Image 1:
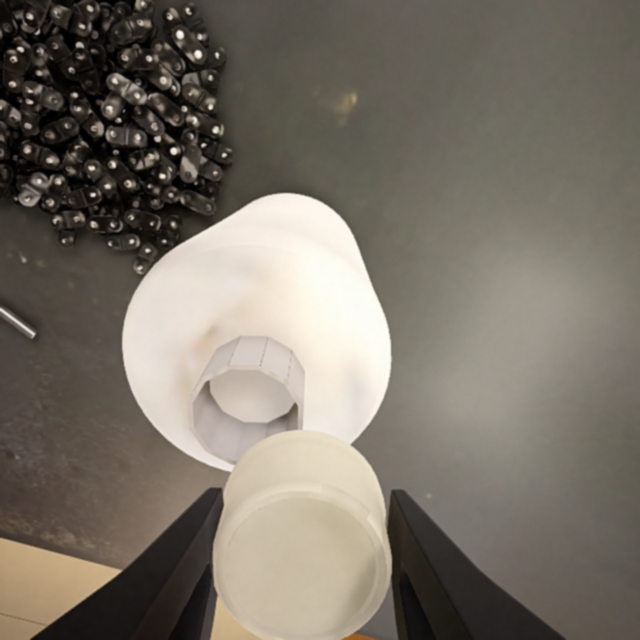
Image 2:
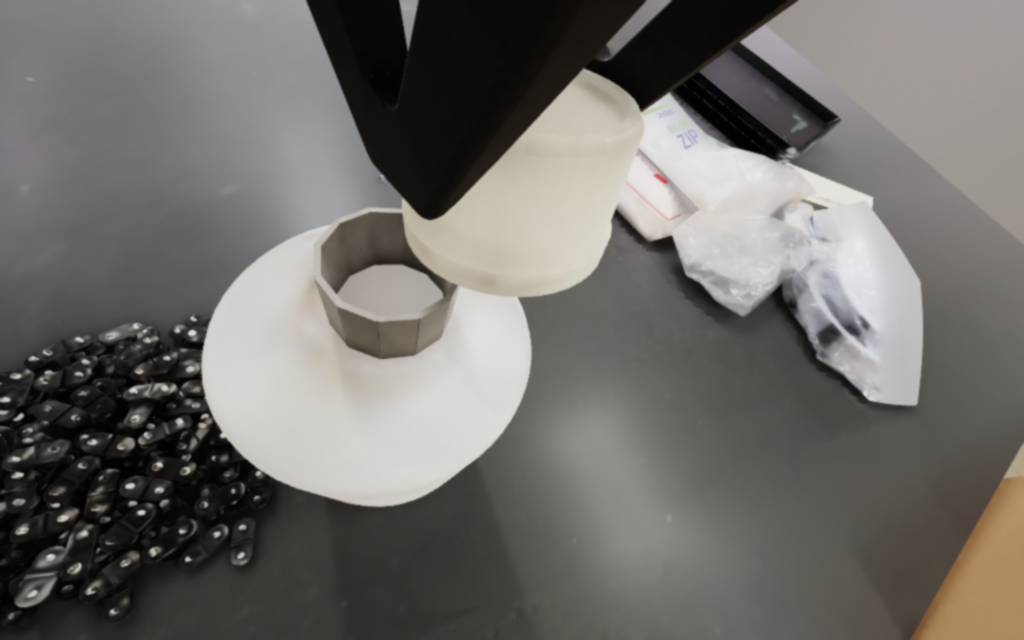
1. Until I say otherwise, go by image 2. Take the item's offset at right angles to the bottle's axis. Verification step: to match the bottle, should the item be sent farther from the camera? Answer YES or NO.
NO
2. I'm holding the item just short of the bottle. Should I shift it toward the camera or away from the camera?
I should shift it toward the camera.
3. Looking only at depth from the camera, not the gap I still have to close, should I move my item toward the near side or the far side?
Toward the near side.
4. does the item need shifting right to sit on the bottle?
no
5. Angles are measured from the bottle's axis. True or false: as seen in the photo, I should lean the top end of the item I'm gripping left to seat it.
False
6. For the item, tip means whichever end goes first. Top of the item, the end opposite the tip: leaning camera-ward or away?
Away
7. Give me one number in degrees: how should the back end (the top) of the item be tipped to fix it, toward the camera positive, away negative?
+8°
